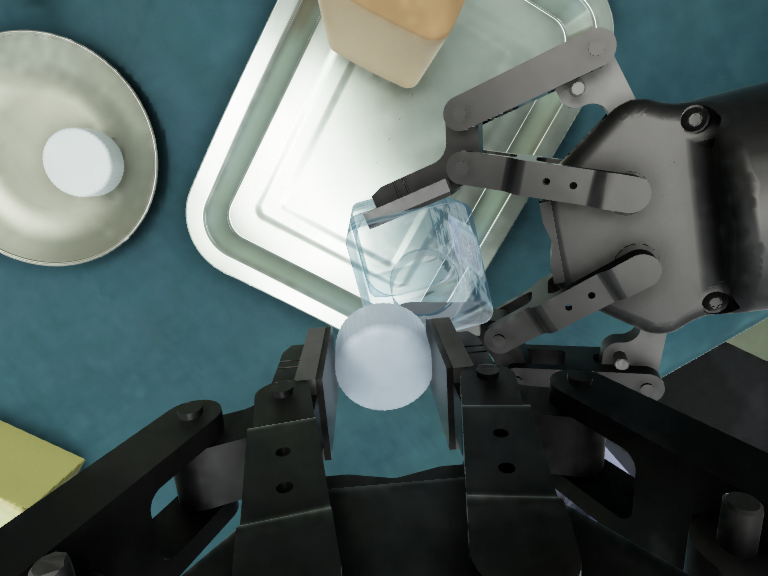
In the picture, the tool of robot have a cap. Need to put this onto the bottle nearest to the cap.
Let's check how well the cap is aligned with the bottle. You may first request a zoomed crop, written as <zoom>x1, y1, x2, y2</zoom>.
<zoom>200, 150, 510, 460</zoom>
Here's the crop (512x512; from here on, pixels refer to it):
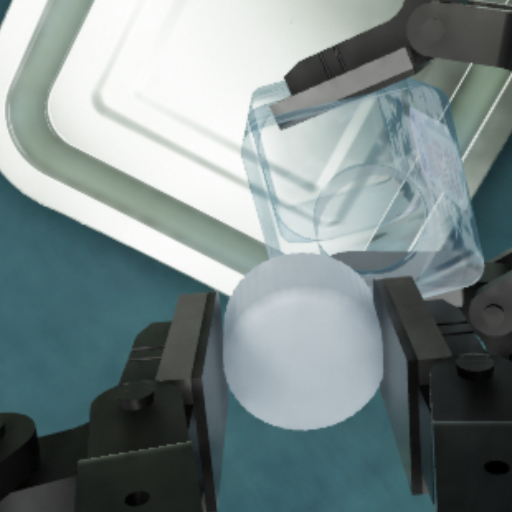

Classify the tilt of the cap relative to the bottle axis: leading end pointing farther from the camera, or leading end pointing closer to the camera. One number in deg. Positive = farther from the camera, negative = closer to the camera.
-9

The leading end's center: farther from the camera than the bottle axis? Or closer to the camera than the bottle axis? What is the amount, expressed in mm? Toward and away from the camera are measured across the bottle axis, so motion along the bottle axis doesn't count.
10 mm farther

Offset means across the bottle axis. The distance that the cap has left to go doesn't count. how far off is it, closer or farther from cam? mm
farther, 10 mm

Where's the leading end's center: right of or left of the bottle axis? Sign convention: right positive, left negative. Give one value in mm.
-19

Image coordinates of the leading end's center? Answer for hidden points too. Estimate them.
(301, 322)

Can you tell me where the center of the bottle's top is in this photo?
(368, 215)

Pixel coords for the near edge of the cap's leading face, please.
(278, 254)

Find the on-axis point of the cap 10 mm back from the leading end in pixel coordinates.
(303, 348)

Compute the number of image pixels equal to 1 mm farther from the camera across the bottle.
4.5

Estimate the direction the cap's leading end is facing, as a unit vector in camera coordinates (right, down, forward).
[-0.05, -0.37, 0.93]

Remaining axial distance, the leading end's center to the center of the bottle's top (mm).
Can't tell exactly from nearly end-on: roughly 9 to 28 mm. A look from the side would settle it.

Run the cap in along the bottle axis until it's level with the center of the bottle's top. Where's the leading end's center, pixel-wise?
(296, 285)

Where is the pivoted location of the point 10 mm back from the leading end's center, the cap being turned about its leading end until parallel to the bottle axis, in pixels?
(303, 340)

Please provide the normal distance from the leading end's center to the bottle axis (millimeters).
22
